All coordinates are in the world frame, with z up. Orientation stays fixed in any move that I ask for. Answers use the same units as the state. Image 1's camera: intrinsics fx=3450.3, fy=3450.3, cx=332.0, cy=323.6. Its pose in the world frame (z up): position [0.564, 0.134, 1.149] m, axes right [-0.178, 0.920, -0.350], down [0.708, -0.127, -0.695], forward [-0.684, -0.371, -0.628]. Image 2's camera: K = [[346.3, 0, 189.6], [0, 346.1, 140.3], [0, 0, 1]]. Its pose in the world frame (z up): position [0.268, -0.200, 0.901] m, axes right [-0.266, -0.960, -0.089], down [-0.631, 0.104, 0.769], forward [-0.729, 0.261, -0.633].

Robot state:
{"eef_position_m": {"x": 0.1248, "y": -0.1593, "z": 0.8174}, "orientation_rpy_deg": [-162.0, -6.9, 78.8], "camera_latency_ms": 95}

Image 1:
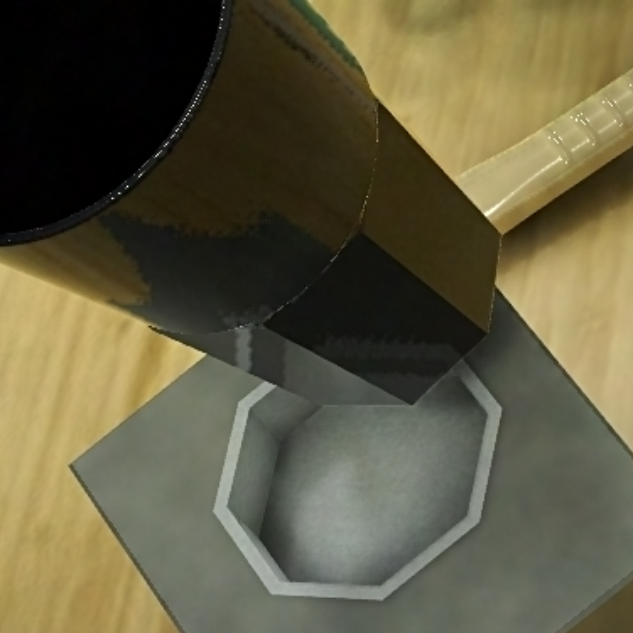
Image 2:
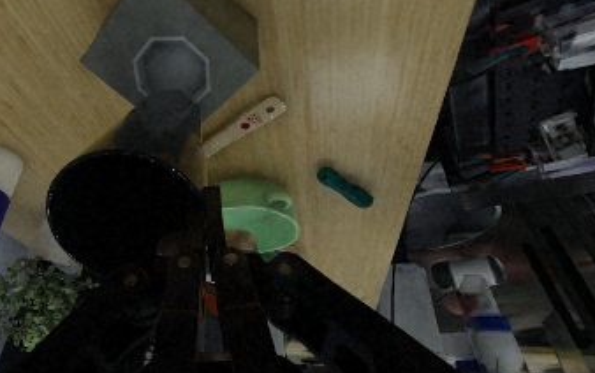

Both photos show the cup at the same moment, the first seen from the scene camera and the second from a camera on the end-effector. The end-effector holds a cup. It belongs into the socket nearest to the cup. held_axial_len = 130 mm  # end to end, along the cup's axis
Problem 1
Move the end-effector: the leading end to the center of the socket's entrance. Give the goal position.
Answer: {"x": 0.1535, "y": -0.1677, "z": 0.7988}

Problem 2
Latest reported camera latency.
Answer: 95 ms

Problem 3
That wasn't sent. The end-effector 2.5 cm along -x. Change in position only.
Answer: {"x": -0.0250, "y": 0.0000, "z": 0.0000}
